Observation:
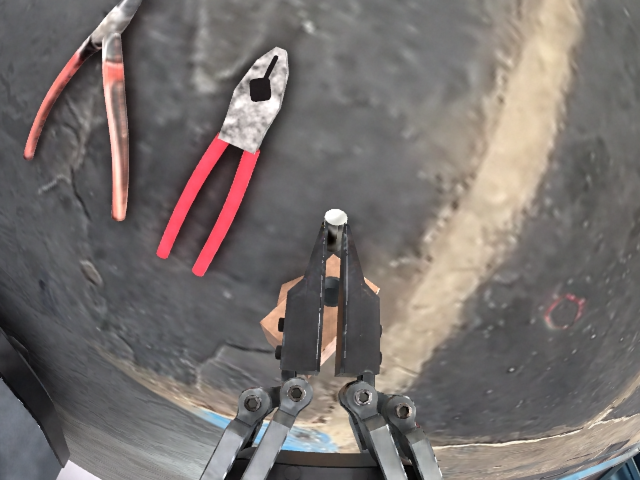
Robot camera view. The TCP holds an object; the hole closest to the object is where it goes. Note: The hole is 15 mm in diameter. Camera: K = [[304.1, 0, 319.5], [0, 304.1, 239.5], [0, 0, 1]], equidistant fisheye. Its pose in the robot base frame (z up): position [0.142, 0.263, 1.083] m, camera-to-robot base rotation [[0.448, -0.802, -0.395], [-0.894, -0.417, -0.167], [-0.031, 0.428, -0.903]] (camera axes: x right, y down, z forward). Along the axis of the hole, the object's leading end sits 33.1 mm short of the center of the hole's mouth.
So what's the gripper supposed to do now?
Swing the object's tail end 3 degrees toward the camera, pivoting on its leading end. Shift the object 2.5 mm right and 6.9 mm toward the camera. Then slide it straight in.
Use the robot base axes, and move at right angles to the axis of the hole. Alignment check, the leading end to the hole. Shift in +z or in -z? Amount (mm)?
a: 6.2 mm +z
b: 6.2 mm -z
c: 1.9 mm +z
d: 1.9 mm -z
a
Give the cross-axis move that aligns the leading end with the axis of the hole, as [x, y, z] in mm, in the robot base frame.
[-2.3, -3.1, 6.2]
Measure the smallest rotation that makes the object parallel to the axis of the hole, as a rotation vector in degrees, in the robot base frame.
[1, -3, 1]
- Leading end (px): (332, 244)
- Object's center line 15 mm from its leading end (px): (335, 221)
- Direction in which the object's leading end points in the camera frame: [-0.05, 0.63, 0.78]
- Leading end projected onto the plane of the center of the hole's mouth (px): (328, 279)
